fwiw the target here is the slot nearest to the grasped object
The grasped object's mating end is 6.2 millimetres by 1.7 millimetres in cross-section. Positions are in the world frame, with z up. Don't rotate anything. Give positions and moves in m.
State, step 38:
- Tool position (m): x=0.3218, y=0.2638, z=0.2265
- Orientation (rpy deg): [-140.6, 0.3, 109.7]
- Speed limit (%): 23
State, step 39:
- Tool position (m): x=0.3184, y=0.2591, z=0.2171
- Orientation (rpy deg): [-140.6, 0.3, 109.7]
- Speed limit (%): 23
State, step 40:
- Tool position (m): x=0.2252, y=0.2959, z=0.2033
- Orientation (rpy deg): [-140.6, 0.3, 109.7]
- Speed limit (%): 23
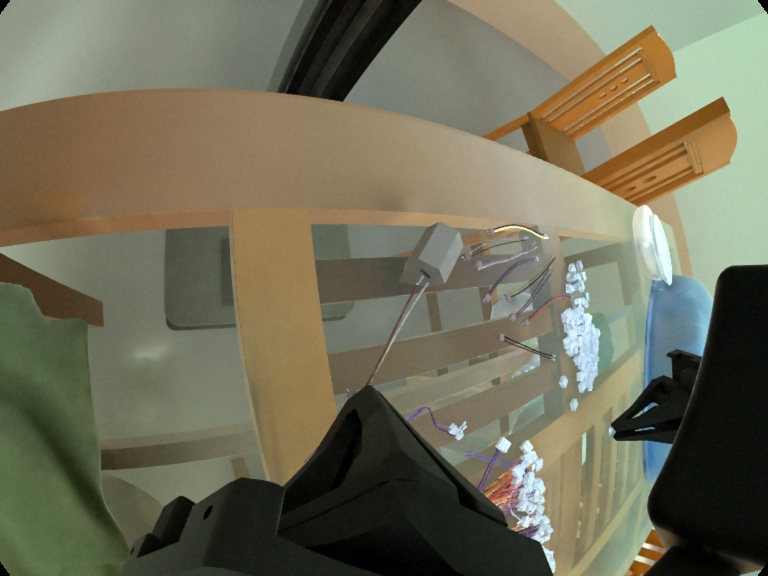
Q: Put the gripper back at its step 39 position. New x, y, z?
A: x=0.3184, y=0.2591, z=0.2171
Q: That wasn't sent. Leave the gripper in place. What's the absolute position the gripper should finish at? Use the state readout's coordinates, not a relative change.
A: x=0.2252, y=0.2959, z=0.2033
